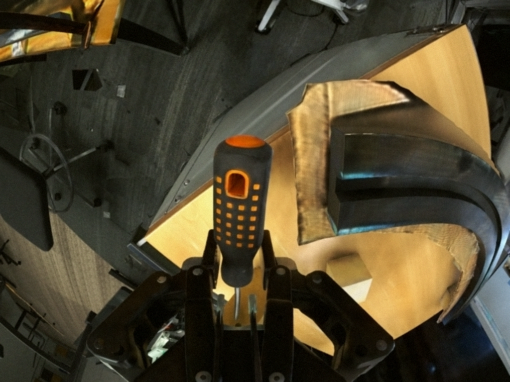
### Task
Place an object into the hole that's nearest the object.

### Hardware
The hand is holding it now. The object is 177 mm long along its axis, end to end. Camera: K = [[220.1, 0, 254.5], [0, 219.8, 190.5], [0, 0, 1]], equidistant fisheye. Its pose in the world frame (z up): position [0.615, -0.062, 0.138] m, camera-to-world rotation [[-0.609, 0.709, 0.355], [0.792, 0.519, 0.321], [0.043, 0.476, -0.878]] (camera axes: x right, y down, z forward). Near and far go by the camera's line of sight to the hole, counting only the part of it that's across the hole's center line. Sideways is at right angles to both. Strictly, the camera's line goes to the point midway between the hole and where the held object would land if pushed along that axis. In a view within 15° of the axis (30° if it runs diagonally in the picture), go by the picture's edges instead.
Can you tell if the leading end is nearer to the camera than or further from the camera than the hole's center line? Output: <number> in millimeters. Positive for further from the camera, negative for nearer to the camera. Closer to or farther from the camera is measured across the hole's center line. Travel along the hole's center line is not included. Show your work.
Leading end at (236, 320), hole at (238, 325)
Gap along the axis ≈ 2.1 mm
Pushed straight in, it lands at (236, 321)
Its miss has a component of 4.7 px further from the camera
Scale that way ≈ 0.83 px/mm
Offset = 4.7 / 0.83 = 5.7 mm
=> 5.7
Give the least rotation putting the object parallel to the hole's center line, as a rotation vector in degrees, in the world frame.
[1, 0, 20]
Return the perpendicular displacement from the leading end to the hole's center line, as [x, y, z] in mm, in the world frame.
[-1.3, 1.0, 5.7]
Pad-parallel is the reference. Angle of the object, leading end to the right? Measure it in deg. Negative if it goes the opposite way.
-3
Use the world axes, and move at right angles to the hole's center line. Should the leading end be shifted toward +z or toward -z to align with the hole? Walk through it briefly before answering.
Move to the right ≈ -1.7 mm, along [-0.67, 0.50, -0.55]
Move further from the camera ≈ -5.6 mm, along [0.44, -0.33, -0.84]
z: -1.7 × -0.55 + -5.6 × -0.84 = 5.6 mm
=> +z
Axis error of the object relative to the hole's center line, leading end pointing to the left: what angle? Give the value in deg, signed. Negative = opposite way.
17
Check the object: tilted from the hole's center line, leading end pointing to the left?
yes
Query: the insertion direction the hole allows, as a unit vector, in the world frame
[0.59, 0.80, 0.00]
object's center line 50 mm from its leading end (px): (237, 293)
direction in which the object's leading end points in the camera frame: [-0.08, 0.87, 0.48]
